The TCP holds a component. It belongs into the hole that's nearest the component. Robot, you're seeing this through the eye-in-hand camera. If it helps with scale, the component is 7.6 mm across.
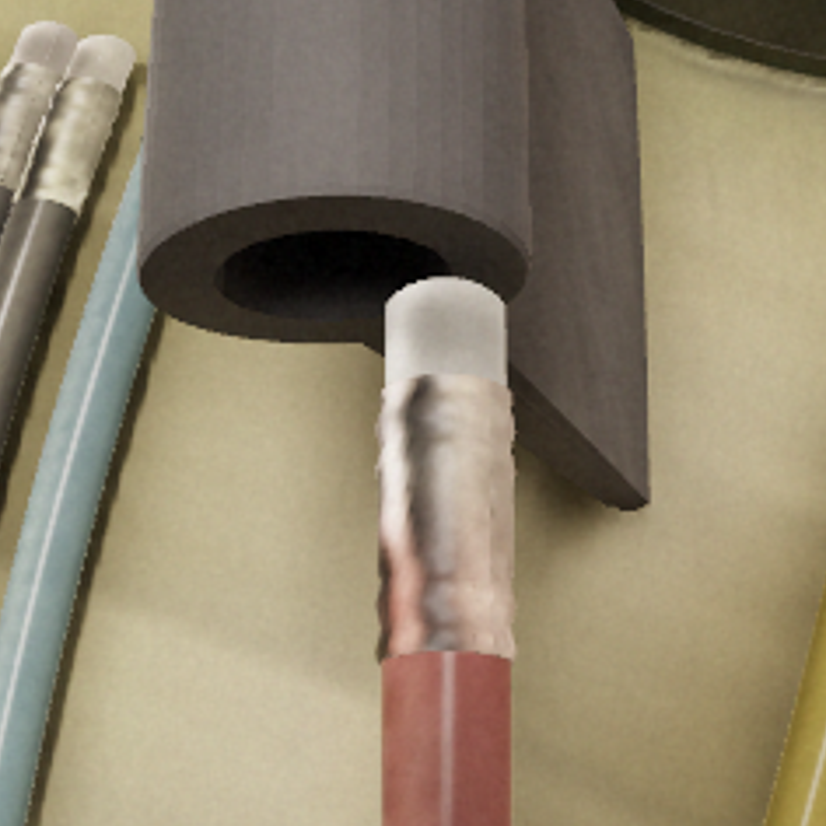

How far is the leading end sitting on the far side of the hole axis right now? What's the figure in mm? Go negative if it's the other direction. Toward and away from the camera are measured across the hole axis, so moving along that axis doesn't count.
0
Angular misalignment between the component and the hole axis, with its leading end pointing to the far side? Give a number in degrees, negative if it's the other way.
3
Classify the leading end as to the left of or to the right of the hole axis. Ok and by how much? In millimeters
6 mm right
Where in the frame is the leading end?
(445, 296)
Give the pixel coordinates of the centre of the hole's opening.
(333, 278)
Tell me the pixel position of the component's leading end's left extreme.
(385, 296)
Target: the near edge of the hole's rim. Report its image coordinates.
(328, 229)
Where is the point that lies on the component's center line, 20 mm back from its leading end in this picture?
(445, 613)
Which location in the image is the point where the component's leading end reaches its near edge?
(448, 271)
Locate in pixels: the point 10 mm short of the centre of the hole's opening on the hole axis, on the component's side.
(332, 431)
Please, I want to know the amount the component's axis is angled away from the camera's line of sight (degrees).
63
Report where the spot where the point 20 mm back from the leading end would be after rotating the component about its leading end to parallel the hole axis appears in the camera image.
(447, 617)
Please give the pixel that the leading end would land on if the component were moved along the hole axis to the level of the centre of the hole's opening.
(445, 278)
